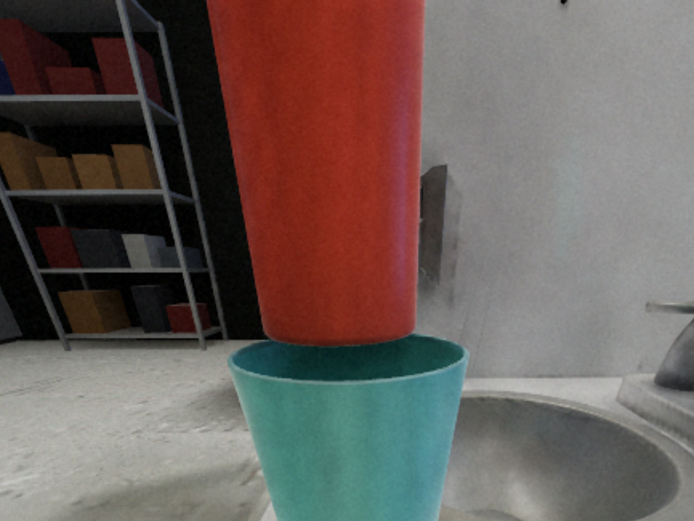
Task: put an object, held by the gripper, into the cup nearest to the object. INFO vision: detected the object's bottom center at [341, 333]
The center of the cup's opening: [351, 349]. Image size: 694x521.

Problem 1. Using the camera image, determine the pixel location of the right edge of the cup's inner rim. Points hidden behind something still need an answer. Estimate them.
[459, 346]
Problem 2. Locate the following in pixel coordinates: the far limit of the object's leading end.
[341, 322]
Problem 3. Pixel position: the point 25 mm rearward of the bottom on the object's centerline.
[332, 200]
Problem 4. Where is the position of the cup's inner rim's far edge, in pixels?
[349, 331]
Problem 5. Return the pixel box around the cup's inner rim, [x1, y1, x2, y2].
[232, 331, 464, 380]
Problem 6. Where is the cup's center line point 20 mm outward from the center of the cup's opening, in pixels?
[345, 237]
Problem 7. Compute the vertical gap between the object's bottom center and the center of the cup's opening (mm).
2
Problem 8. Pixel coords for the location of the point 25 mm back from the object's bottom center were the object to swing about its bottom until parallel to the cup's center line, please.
[333, 201]
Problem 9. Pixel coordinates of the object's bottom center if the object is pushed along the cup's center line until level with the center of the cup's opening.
[342, 341]
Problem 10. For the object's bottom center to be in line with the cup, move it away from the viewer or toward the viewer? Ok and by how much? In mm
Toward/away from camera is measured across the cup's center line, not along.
10 mm toward
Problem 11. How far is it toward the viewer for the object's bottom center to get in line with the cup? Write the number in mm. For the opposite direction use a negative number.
10
